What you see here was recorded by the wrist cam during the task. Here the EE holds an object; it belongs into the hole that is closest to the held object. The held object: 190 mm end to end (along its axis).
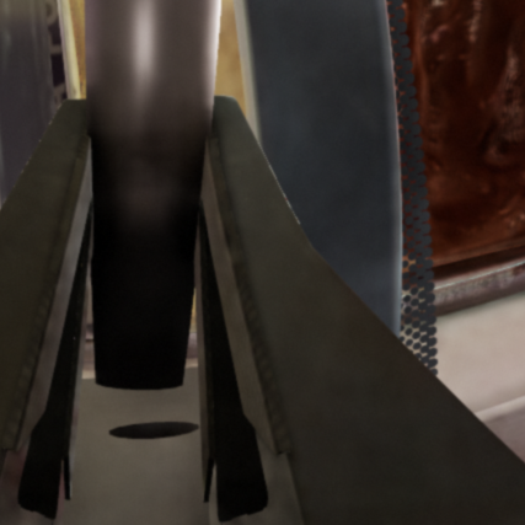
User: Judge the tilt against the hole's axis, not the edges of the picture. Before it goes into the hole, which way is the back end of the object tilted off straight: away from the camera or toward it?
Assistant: The back end is tilted 18° toward the camera.
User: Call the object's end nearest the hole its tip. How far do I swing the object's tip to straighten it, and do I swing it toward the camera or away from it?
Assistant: 18°, toward the camera
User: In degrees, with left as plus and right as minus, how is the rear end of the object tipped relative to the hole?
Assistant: -7°
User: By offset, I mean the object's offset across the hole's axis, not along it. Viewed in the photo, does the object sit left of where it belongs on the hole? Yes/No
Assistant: Yes
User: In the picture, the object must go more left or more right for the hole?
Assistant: More right
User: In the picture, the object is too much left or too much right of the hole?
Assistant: Too much left
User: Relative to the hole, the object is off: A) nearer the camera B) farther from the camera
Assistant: A
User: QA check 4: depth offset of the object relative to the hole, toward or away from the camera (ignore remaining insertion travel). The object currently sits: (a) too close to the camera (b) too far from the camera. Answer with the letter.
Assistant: a
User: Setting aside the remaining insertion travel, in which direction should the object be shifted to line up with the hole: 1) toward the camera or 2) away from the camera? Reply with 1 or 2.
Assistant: 2
